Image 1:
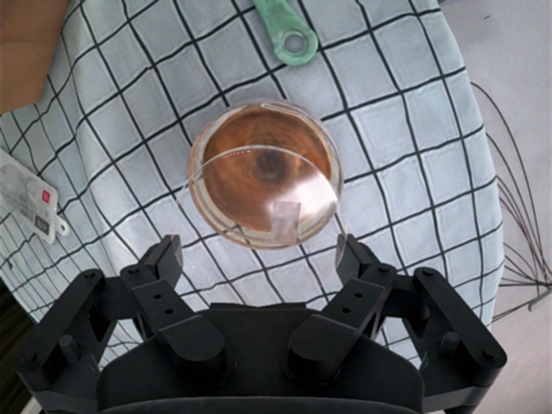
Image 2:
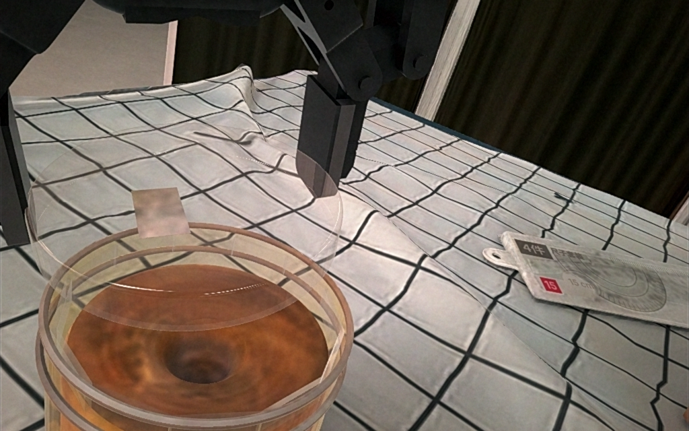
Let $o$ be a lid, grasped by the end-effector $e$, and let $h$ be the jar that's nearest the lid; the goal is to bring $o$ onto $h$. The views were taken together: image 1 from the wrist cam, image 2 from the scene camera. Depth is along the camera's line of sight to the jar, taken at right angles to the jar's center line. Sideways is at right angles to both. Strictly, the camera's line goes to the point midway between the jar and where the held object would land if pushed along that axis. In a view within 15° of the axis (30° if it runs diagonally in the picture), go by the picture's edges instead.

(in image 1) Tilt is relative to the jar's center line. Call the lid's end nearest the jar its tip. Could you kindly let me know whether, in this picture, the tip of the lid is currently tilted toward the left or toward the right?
The tip is tilted toward the left.
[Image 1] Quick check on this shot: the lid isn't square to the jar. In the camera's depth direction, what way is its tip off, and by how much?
Away from the camera, 7°
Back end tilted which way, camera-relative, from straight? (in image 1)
Toward the camera.
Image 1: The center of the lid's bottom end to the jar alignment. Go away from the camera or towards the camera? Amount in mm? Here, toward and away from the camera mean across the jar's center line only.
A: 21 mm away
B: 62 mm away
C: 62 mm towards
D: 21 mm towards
D
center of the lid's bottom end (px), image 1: (258, 230)
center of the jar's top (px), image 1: (262, 181)
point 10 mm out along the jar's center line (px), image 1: (259, 188)
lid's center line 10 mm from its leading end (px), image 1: (258, 238)
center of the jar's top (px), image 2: (211, 298)
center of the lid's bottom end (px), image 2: (197, 221)
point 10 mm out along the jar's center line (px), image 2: (216, 269)
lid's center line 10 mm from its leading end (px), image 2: (197, 194)
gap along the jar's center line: 12 mm
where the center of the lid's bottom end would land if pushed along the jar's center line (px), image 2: (192, 254)
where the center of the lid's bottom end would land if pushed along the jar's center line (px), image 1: (262, 220)
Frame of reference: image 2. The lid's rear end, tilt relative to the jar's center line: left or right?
left
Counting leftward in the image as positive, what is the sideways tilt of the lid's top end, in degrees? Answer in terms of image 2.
6°
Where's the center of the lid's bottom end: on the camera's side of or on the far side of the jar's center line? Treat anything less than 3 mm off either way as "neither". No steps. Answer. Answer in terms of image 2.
far side
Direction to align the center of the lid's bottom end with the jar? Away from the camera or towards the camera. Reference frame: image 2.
towards
